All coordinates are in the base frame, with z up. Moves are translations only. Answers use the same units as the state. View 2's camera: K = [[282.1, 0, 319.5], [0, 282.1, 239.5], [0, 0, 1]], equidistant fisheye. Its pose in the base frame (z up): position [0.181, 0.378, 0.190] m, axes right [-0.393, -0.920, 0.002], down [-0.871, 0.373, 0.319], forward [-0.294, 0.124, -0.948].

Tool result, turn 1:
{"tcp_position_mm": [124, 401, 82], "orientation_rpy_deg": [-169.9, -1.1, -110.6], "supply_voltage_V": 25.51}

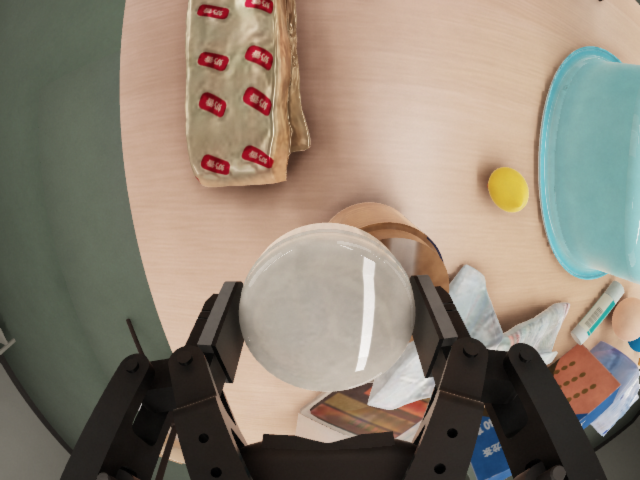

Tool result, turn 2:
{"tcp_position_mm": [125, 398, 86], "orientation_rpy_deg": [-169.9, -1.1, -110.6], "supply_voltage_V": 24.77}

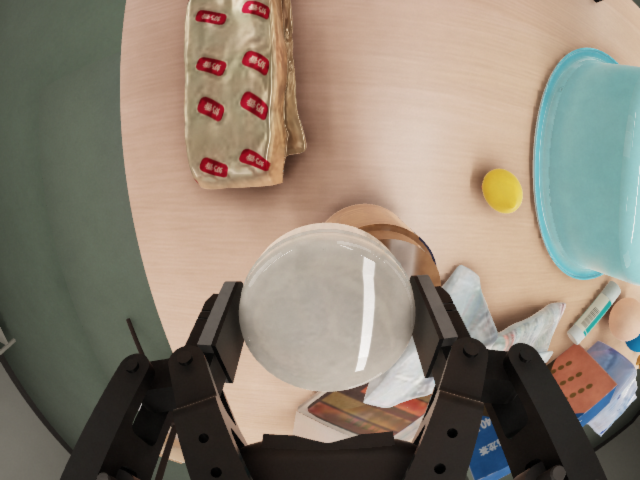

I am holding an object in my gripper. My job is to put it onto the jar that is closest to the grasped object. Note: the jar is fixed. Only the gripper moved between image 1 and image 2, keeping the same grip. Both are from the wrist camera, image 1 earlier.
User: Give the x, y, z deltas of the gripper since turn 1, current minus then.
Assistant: [1, -3, 4]
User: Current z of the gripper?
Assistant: 86
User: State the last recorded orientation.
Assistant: [-169.9, -1.1, -110.6]
